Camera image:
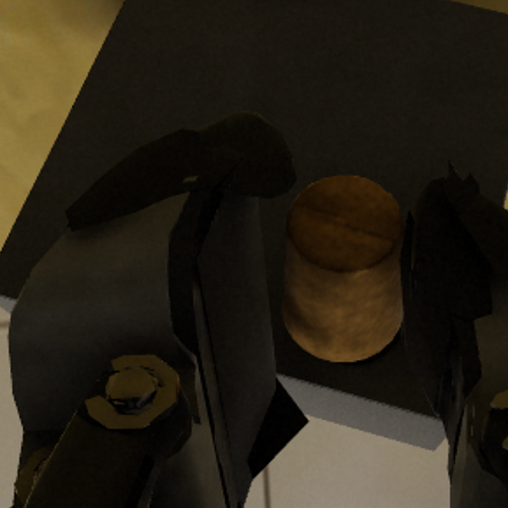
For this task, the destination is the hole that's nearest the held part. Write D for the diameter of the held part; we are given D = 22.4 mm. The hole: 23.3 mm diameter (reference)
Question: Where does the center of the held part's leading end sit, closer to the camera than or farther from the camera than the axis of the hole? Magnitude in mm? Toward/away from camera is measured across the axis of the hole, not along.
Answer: 5.9 mm closer
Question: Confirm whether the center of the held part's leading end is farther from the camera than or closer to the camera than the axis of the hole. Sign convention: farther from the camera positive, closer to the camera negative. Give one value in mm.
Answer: -5.9
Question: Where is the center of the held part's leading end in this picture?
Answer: (342, 306)
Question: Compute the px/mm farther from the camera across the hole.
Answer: 4.5
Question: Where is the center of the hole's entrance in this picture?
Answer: (352, 311)
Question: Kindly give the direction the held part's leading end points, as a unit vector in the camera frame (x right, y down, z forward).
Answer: [-0.02, 0.52, 0.85]
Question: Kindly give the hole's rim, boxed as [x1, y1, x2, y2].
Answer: [297, 259, 406, 365]
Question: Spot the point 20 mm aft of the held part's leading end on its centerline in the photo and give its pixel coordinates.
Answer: (344, 254)
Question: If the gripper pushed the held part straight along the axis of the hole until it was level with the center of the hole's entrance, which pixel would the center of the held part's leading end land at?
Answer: (342, 337)
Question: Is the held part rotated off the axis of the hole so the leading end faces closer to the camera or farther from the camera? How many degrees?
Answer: 7° closer
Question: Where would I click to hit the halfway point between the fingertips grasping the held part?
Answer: (342, 216)
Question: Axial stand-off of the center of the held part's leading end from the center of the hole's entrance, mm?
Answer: 22.0 mm
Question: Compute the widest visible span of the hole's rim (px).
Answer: 110
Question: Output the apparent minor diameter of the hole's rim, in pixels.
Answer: 105
